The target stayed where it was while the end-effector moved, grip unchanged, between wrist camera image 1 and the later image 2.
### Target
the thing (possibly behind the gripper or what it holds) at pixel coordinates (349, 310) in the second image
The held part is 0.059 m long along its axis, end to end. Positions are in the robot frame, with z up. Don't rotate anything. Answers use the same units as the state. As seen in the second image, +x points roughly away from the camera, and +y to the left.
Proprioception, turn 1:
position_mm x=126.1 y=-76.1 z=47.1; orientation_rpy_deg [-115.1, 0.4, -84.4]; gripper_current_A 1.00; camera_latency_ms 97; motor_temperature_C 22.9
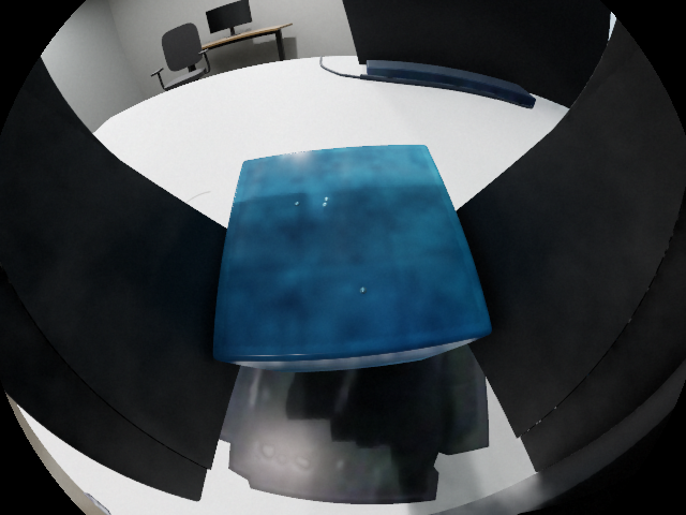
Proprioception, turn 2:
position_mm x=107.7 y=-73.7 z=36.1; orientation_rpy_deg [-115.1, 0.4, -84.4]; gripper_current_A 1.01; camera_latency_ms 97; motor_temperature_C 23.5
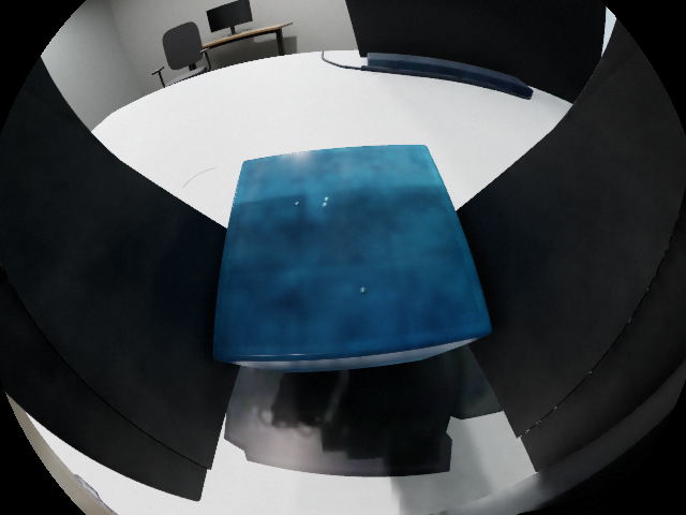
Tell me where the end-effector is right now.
x=107.7 y=-73.7 z=36.1
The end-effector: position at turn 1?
x=126.1 y=-76.1 z=47.1
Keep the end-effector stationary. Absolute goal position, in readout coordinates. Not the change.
x=107.7 y=-73.7 z=36.1
